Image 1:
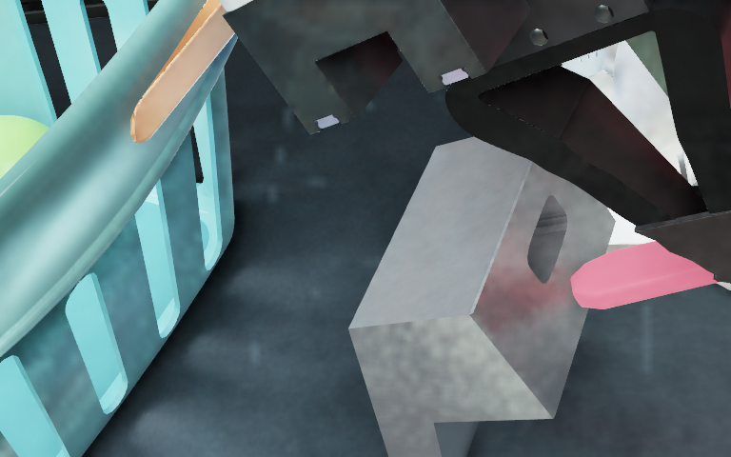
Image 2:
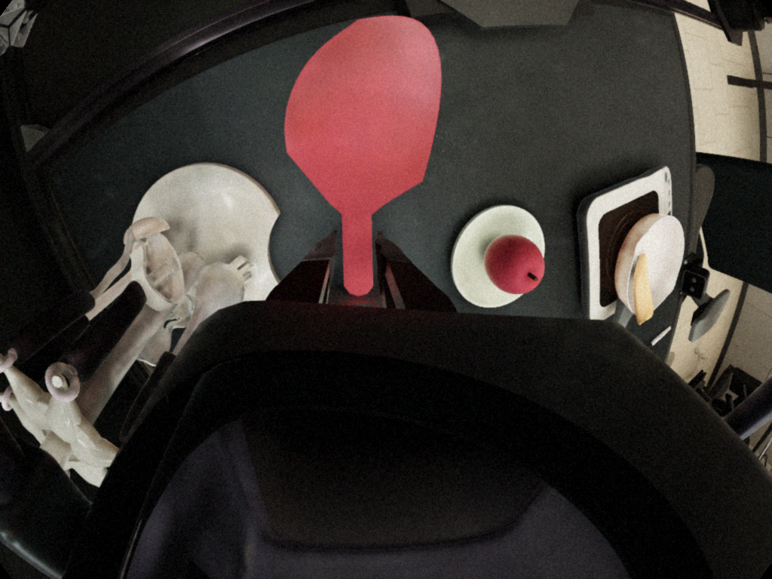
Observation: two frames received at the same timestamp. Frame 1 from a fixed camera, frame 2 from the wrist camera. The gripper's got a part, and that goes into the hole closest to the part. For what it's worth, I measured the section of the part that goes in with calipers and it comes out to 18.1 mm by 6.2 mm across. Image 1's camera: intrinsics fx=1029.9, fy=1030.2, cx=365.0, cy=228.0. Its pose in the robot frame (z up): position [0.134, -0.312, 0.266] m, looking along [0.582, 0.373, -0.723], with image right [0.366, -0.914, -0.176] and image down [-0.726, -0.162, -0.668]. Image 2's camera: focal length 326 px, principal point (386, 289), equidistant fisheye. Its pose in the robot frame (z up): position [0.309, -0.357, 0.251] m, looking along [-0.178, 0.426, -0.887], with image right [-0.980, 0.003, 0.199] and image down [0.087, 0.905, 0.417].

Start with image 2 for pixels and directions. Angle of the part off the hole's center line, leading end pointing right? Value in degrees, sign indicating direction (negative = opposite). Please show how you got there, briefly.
Leading end at (357, 292)
50 mm back along its center line: (361, 237)
If it were straight, that would be at (359, 232)
The difference has a component of 1.7 px right
At about 1.92 px/mm, that's 1.7 / 1.92 = 0.9 mm
Its rear end leans asin(0.9 / 50) = 1° that way, so its leading end points left
Answer: -1

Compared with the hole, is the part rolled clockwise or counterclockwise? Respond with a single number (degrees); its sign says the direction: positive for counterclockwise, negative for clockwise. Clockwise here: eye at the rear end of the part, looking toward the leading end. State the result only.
-9

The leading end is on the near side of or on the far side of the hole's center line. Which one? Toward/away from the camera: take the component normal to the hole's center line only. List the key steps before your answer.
Image 2: leading end at (357, 292), hole at (355, 311)
Image 1: leading end at (577, 284), hole at (548, 239)
Let g be the gap along the axis, d the offset away from image 2's camera, and s the offset to the right in image 2
s ≈ 0.8 mm
In image 2 it looks 12.6 mm out along the axis: 0.57 g + 0.82 d = 12.6
In image 1 it looks 5.2 mm out along the axis: 0.86 g + 0.29 d - 0.42 s = 5.2
Solving: g = 1.6 mm, d = 14.2 mm
Answer: Far side

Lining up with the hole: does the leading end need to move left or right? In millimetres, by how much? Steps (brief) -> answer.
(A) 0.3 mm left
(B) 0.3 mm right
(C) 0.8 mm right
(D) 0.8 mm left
Leading end at (357, 292), hole at (355, 311)
Gap along the axis ≈ 1.6 mm
Pushed straight in, it lands at (357, 293)
Its miss has a component of 1.3 px right
Scale that way ≈ 1.59 px/mm
Offset = 1.3 / 1.59 = 0.8 mm
Answer: D

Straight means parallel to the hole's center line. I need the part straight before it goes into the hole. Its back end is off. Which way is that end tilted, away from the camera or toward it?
Toward the camera.
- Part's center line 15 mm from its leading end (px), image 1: (631, 274)
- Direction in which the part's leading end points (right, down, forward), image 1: [-0.70, 0.19, 0.69]
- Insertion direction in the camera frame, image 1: [-0.74, 0.15, 0.65]
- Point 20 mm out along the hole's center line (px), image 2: (356, 291)
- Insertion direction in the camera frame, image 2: [-0.08, 0.63, 0.77]
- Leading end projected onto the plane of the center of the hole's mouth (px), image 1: (572, 285)
